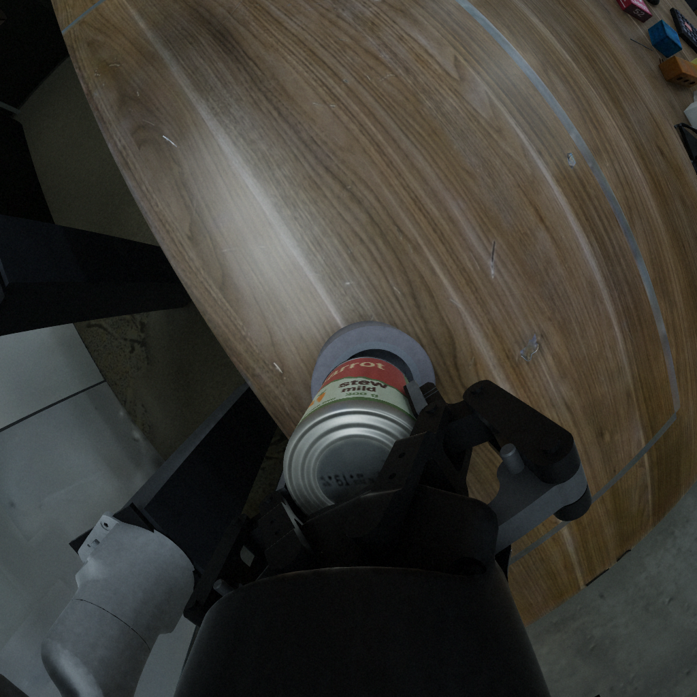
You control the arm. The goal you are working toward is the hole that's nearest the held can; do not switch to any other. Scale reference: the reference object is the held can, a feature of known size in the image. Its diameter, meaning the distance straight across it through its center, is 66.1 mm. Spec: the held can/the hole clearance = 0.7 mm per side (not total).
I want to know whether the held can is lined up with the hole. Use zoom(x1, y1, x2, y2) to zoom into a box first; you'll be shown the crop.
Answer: zoom(230, 280, 490, 540)
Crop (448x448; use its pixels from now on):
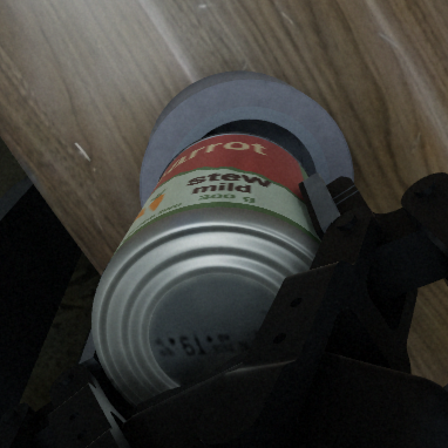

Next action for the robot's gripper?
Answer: Tilt the held can's back end 6 degrees right and 3 degrees away from the camera, pivoting on its leading end. Move the held can 0.009 m right and 0.007 m away from the camera. Then slide it straight in.
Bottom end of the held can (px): [235, 213]
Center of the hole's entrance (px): [248, 188]
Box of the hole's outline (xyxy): [178, 119, 317, 253]
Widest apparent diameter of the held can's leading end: 165 px
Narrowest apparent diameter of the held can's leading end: 156 px
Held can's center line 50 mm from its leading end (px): [230, 260]
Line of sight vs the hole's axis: 17 degrees
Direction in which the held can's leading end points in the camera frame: [0.08, -0.15, 0.99]
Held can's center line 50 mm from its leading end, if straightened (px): [248, 262]
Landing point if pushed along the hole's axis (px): [226, 181]
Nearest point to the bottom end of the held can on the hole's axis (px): [261, 221]
